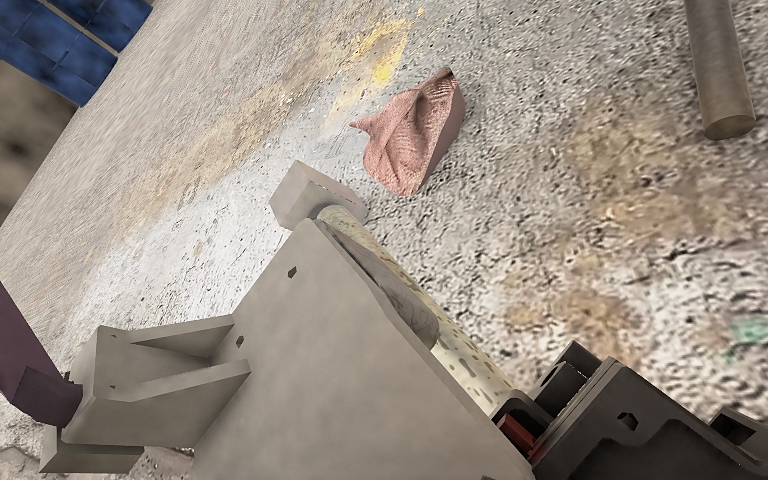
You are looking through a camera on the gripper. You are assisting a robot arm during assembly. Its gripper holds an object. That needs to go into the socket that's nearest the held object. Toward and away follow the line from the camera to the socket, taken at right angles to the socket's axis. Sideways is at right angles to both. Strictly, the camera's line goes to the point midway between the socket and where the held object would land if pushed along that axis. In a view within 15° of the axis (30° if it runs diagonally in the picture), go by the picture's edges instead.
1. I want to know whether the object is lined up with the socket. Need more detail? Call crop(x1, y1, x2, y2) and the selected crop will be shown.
crop(260, 170, 360, 270)
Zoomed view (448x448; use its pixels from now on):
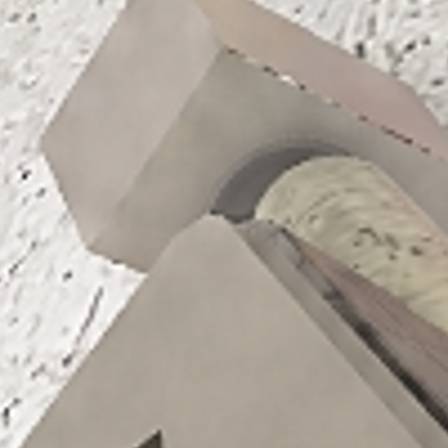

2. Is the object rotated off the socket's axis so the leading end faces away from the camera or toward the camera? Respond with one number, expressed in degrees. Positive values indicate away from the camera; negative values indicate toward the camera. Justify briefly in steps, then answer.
Leading end at (331, 233)
10 mm back along its center line: (343, 249)
If it were straight, that would be at (347, 258)
The difference has a component of 8.7 px toward the camera
At about 3.85 px/mm, that's 8.7 / 3.85 = 2.3 mm
Its tail end leans asin(2.3 / 10) = 13° that way, so its leading end points away from the camera
Answer: 13

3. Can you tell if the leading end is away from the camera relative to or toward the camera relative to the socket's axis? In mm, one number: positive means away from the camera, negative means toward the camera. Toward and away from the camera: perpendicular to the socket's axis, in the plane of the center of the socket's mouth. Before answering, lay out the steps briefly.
Leading end at (331, 233), socket at (287, 217)
Gap along the axis ≈ 18.9 mm
Pushed straight in, it lands at (301, 188)
Its miss has a component of 17.5 px toward the camera
Scale that way ≈ 3.74 px/mm
Offset = 17.5 / 3.74 = 4.7 mm
Answer: -4.7
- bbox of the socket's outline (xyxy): [209, 147, 363, 285]
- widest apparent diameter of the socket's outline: 161 px
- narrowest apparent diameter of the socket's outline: 129 px
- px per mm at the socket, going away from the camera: 3.7
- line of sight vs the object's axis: 25 deg
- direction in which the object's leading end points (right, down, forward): [-0.37, -0.37, 0.85]
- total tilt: 13 deg
